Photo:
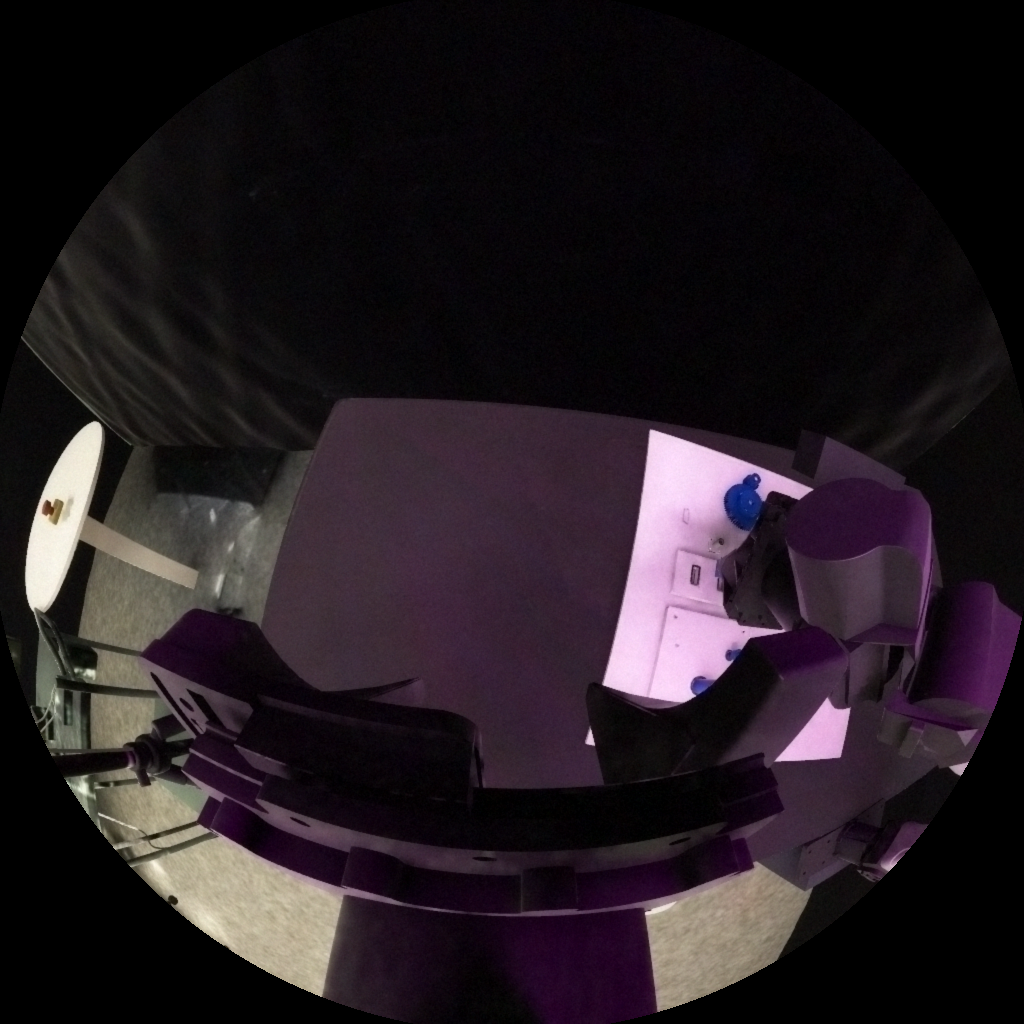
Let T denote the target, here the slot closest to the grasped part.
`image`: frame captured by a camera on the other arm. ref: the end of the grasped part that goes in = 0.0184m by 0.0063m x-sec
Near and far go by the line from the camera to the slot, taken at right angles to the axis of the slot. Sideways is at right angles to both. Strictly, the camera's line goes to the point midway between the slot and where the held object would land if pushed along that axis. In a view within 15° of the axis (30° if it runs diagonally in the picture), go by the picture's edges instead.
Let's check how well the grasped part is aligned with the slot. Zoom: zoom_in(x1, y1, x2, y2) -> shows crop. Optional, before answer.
zoom_in(680, 520, 780, 620)
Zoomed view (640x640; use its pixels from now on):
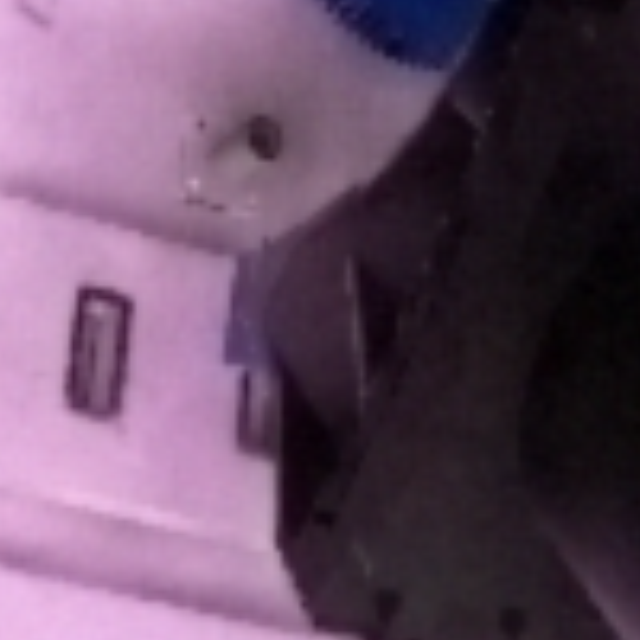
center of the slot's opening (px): [98, 353]
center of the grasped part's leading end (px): [245, 312]
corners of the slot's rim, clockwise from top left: [86, 295], [122, 305], [109, 411], [73, 401]
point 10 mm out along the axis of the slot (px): [124, 338]
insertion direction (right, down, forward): [0.01, 0.40, 0.92]
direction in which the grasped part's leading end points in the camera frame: [0.06, 0.18, 0.98]
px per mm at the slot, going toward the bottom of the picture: 5.7
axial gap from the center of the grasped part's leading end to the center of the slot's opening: 36.2 mm
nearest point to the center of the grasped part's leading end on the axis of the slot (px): [198, 297]
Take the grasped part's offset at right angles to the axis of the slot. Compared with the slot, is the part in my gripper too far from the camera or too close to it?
It's too far from the camera.
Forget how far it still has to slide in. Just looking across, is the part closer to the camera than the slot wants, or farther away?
farther away
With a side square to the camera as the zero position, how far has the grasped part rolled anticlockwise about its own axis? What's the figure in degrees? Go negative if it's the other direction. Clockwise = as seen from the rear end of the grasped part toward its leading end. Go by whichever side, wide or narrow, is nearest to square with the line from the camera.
-13
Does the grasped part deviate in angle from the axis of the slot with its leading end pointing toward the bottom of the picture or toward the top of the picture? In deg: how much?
Can't tell exactly from this view: somewhere between 30° up and 1° up. I'd look again from closer, or from another side.
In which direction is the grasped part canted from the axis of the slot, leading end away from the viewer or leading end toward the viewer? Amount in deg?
Can't tell exactly from this view: probably between 3° away and 31° away. I'd look again from closer, or from another side.
